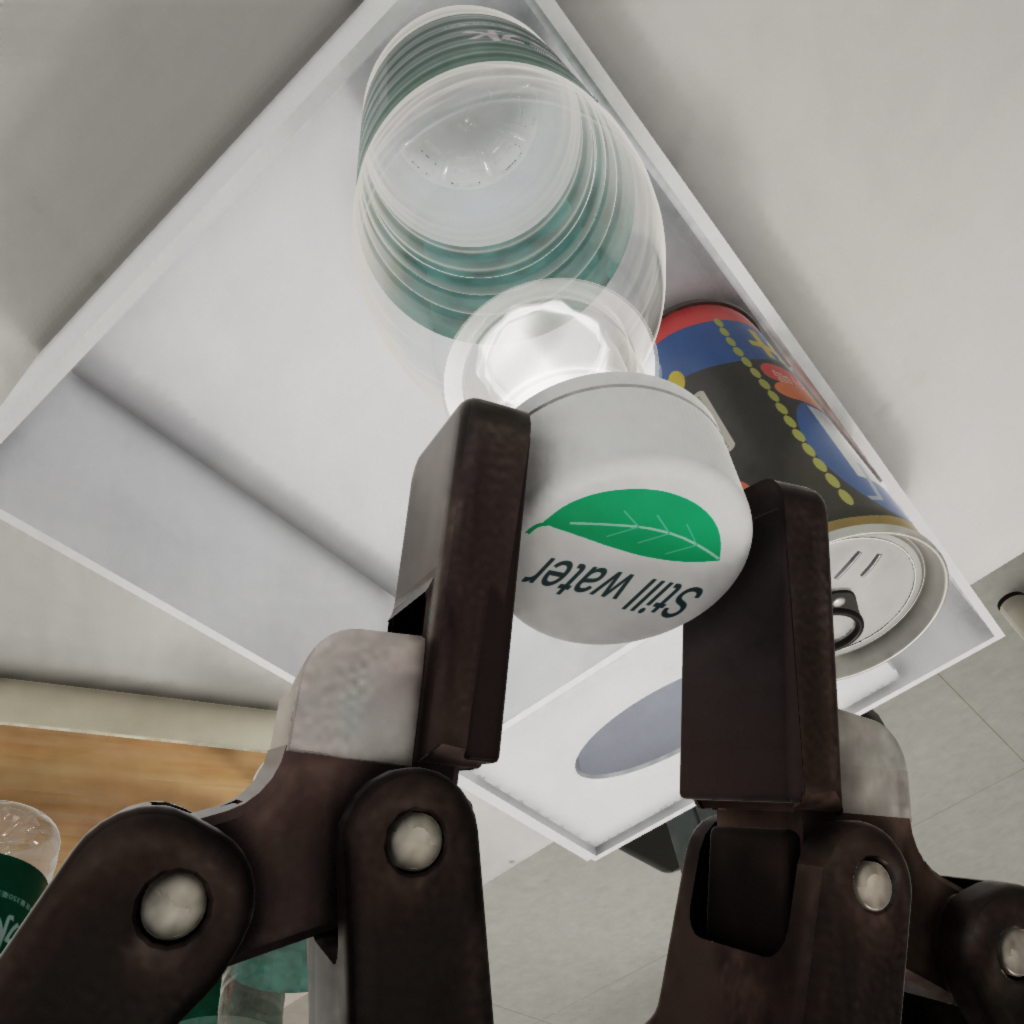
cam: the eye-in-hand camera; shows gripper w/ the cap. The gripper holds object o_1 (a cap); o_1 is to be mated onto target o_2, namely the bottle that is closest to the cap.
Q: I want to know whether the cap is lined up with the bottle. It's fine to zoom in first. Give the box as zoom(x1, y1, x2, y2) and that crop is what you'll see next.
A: zoom(420, 230, 870, 680)
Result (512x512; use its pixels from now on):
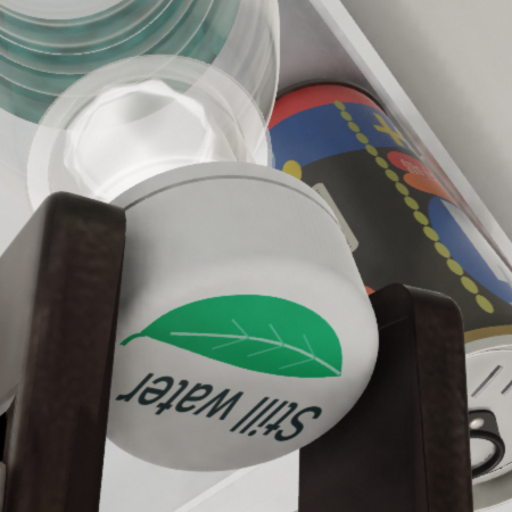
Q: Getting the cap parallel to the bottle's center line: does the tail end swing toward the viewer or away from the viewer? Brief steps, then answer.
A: If it were straight, the cap would be seen about 38° from end-on
It's seen about 41° from end-on
Its tail end leans 41 - 38 = 3° away from the viewer, so its leading end points toward the viewer
Final answer: toward
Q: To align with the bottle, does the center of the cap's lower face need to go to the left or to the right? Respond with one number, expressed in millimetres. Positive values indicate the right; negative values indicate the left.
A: -2.2
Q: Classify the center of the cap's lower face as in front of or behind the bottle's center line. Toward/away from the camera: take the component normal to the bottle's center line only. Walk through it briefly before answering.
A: Leading end at [204, 280], bottle at [172, 247]
Gap along the axis ≈ 2.6 mm
Pushed straight on, it lands at [200, 268]
Its miss has a component of 28.1 px away from the viewer
Scale that way ≈ 6.97 px/mm
Offset = 28.1 / 6.97 = 4.0 mm
Final answer: behind
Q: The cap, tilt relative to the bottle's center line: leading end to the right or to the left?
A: right
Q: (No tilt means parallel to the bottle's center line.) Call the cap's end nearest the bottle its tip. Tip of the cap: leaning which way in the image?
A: Right
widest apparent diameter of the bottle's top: 223 px
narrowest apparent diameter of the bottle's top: 182 px
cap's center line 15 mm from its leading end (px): [230, 371]
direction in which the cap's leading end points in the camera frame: [-0.10, -0.66, 0.74]
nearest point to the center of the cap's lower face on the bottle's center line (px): [176, 260]
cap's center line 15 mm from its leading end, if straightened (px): [233, 364]
